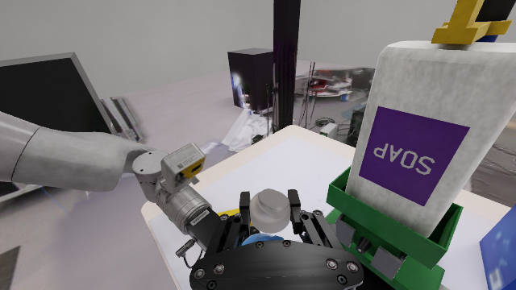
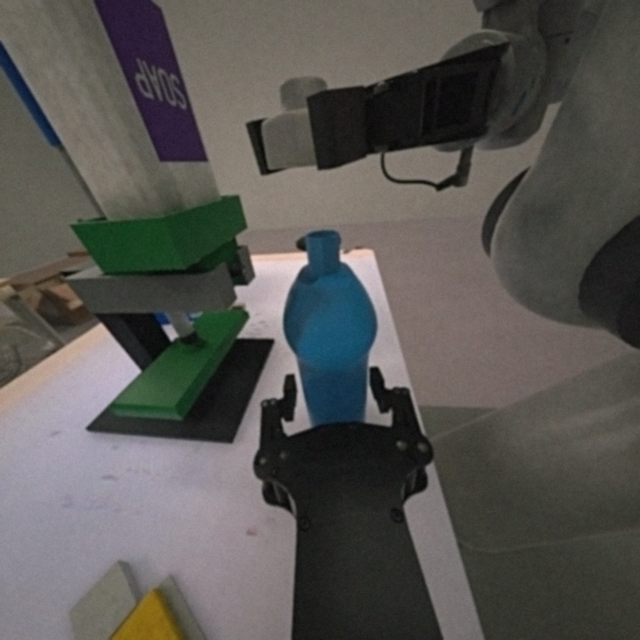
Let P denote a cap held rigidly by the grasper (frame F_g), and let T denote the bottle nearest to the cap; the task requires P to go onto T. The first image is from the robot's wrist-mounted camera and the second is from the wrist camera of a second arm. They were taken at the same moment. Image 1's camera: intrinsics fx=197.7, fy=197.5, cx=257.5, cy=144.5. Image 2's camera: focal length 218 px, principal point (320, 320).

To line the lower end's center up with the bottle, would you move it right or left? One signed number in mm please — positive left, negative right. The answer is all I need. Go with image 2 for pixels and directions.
-3.2
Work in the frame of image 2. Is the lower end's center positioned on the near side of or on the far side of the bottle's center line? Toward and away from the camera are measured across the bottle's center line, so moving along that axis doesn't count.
near side
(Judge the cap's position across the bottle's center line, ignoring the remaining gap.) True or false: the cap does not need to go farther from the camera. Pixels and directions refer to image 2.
False
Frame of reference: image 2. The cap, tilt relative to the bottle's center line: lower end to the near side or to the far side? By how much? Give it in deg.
0.3° to the near side
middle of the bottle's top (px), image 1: (276, 244)
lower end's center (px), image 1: (270, 215)
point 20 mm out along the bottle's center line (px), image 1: (276, 231)
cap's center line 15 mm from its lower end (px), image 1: (269, 203)
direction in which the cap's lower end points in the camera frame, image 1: [0.06, 0.84, 0.55]
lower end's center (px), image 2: (309, 165)
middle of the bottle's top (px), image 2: (322, 234)
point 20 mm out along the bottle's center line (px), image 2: (318, 190)
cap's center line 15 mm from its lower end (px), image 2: (305, 117)
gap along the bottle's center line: 29.6 mm
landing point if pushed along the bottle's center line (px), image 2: (316, 239)
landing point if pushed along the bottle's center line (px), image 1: (271, 236)
